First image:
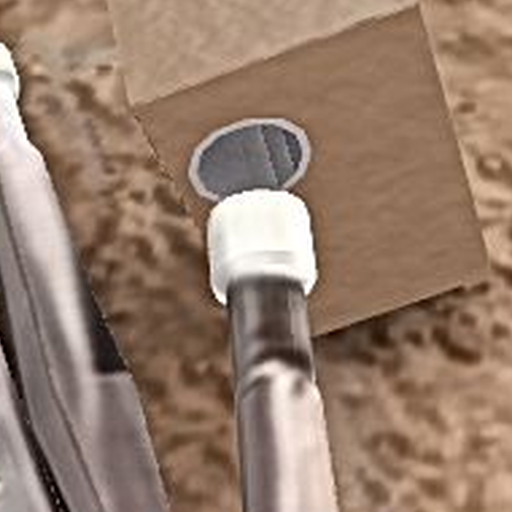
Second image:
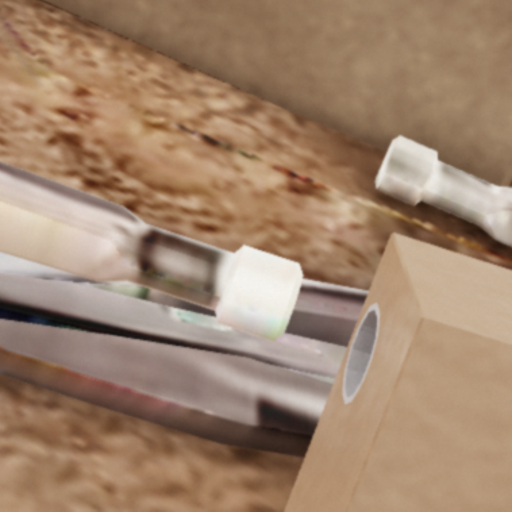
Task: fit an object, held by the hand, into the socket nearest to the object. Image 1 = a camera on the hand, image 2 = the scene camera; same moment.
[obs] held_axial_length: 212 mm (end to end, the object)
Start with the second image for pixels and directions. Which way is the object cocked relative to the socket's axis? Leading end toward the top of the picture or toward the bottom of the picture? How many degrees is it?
Down, 1°
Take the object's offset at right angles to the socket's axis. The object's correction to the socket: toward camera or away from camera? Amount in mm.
Away from camera, 1.2 mm.
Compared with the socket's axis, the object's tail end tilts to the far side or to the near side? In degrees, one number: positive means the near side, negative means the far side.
-8
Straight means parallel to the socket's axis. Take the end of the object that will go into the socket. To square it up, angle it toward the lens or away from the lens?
Away from the lens
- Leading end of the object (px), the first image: [257, 215]
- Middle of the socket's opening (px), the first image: [250, 162]
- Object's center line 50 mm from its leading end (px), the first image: [280, 434]
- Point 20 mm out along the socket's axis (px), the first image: [270, 232]
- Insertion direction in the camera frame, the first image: [-0.19, -0.83, 0.52]
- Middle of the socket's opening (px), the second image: [360, 353]
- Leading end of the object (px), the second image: [292, 304]
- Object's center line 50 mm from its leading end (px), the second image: [97, 239]
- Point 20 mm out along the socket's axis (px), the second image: [284, 329]
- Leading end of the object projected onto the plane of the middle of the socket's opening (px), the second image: [369, 328]
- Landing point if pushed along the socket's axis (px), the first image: [237, 144]
